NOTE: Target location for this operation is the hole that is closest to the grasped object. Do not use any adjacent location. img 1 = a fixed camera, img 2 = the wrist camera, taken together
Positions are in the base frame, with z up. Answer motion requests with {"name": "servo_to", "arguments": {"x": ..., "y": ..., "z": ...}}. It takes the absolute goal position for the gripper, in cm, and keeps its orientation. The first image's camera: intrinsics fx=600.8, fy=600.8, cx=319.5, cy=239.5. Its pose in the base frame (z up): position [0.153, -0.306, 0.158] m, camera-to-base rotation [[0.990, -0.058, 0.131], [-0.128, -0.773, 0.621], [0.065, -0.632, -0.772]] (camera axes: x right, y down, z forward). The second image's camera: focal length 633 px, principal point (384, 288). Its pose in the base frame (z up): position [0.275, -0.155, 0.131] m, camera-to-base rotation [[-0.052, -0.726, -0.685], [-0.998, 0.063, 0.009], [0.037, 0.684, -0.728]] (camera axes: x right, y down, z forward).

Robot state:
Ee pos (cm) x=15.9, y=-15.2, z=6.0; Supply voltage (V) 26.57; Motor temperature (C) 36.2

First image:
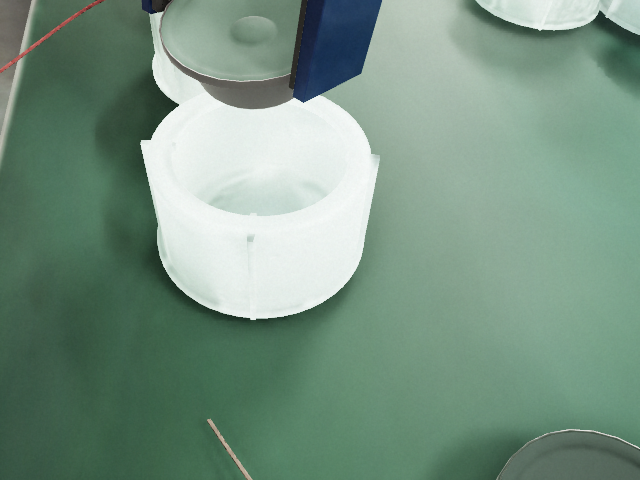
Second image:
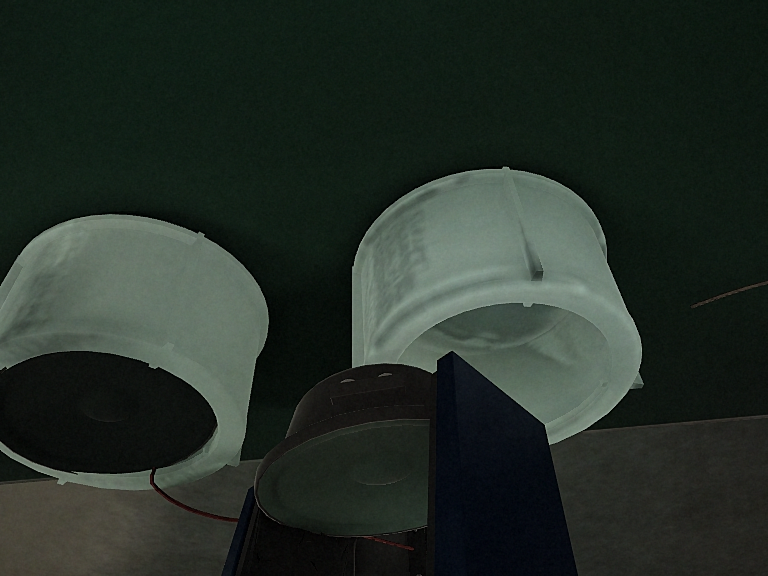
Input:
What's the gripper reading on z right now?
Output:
6.0
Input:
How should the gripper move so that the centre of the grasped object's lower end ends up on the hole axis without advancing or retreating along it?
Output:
{"name": "servo_to", "arguments": {"x": 15.8, "y": -18.1, "z": 6.0}}
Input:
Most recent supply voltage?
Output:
26.57 V
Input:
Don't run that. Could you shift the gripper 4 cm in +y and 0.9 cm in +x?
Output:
{"name": "servo_to", "arguments": {"x": 16.8, "y": -11.2, "z": 6.0}}
